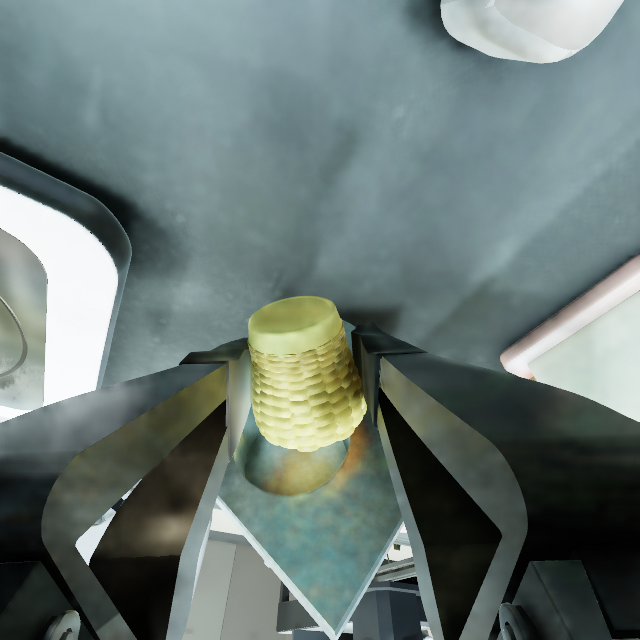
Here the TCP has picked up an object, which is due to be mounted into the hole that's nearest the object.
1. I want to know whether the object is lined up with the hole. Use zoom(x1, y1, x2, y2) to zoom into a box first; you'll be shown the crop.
zoom(180, 220, 470, 510)
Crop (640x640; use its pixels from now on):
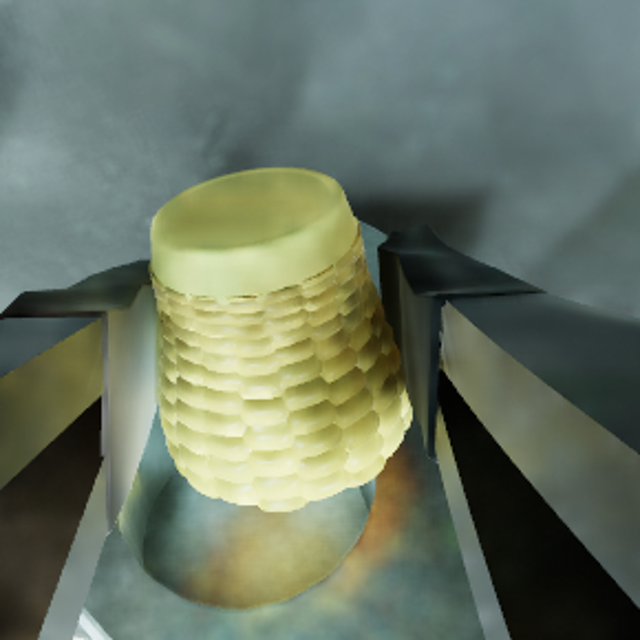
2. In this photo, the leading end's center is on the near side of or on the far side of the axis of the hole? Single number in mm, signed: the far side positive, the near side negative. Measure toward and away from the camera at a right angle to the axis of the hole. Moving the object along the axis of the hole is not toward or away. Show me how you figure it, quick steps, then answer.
Leading end at (290, 416), hole at (246, 469)
Gap along the axis ≈ 6.1 mm
Pushed straight in, it lands at (292, 436)
Its miss has a component of 25.3 px to the far side
Scale that way ≈ 5.67 px/mm
Offset = 25.3 / 5.67 = 4.5 mm
Answer: 4.5
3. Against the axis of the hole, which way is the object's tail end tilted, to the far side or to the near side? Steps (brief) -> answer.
If it were straight, the object would be seen about 32° from end-on
It's seen about 49° from end-on
Its tail end leans 49 - 32 = 17° to the far side, so its leading end points to the near side
Answer: Far side
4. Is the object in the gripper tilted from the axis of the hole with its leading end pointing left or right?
Right
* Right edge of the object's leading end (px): (409, 391)
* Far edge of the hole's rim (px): (236, 364)
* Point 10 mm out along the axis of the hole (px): (240, 435)
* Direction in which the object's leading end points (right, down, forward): [0.15, 0.89, 0.44]
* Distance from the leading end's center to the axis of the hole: 9.1 mm
